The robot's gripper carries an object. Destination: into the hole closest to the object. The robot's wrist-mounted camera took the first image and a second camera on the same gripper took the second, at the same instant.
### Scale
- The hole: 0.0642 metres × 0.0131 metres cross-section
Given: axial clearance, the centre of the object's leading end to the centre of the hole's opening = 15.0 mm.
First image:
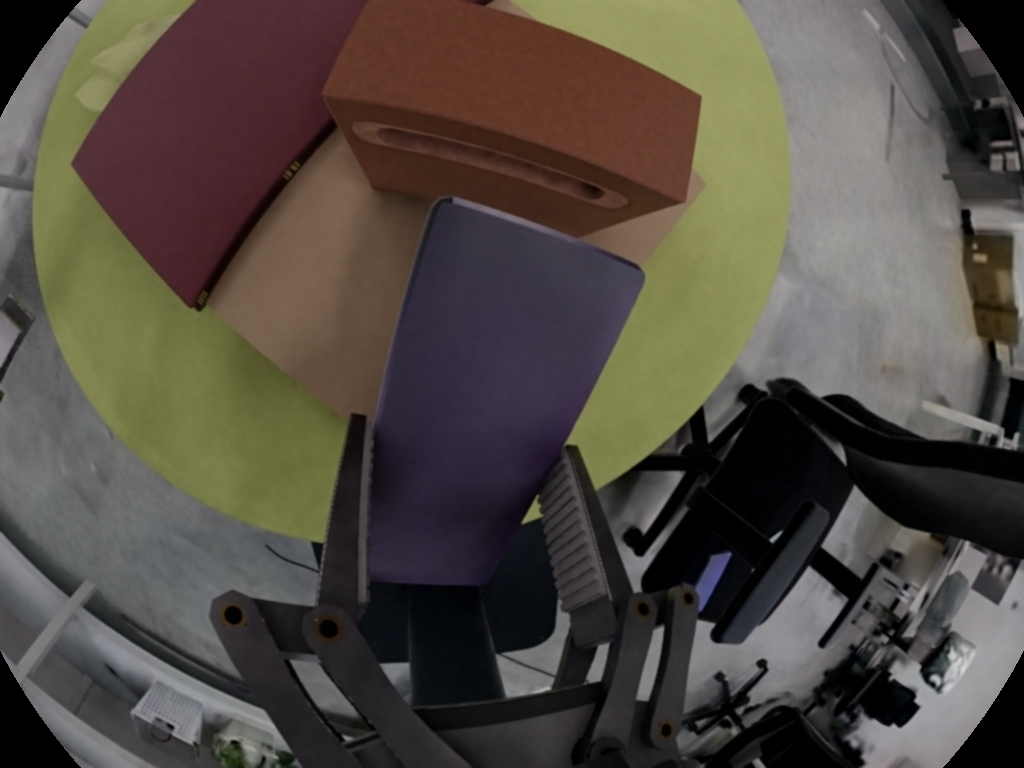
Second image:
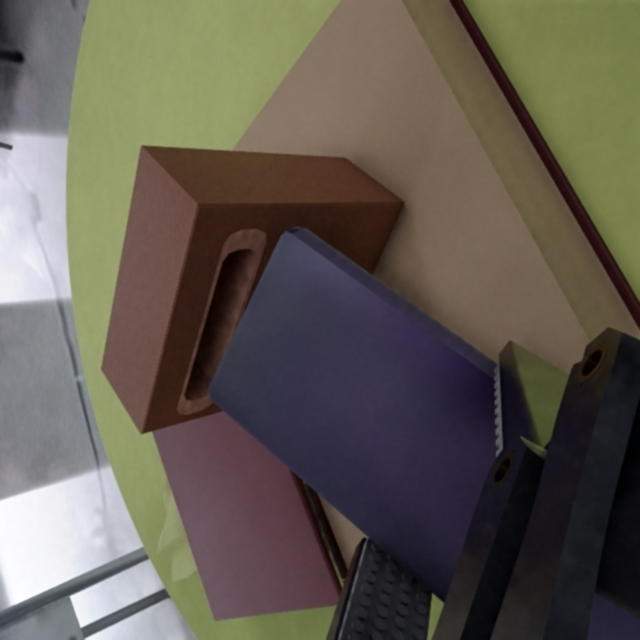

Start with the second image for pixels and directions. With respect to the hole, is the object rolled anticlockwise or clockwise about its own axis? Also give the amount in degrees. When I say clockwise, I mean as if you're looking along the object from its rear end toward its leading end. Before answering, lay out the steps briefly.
Across its leading end, its midline runs from x=211, y=387 to x=290, y=224
Matched to the hole, that would run from x=220, y=382 to x=281, y=226
So it's rolled about 8° clockwise
Answer: Clockwise, 8°

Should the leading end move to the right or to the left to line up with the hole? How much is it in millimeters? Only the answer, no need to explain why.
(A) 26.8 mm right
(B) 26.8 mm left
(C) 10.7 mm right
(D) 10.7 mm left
D

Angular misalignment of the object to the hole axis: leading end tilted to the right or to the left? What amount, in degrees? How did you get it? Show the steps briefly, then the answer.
Leading end at x=248, y=312
50 mm back along its center line: x=380, y=416
If it were straight, that would be at x=351, y=429
The difference has a component of 32.6 px to the right
At about 3.78 px/mm, that's 32.6 / 3.78 = 8.6 mm
Its rear end leans asin(8.6 / 50) = 10° that way, so its leading end points to the left
Answer: Left, 10°

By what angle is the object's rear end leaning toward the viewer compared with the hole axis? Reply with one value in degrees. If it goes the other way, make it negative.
-14

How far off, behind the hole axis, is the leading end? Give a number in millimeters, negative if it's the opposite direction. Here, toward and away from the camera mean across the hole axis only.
-17.1

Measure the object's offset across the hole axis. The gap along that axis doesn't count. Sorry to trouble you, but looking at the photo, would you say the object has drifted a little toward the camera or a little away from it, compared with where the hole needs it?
toward
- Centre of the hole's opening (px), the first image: x=492, y=161
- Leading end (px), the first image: x=553, y=229
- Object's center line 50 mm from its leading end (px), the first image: x=490, y=389
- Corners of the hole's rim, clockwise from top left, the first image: x=374, y=125, x=611, y=192, x=592, y=202, x=380, y=143
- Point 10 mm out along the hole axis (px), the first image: x=483, y=194
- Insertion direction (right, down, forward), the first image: [0.25, -0.95, -0.16]
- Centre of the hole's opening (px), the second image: x=218, y=330
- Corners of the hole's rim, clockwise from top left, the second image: x=225, y=250, x=260, y=248, x=213, y=395, x=181, y=403
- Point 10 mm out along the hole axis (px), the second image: x=234, y=349
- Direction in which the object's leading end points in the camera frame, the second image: [-0.76, -0.58, 0.29]
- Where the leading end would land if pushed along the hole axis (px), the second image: x=222, y=283
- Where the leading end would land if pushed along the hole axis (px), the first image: x=566, y=178
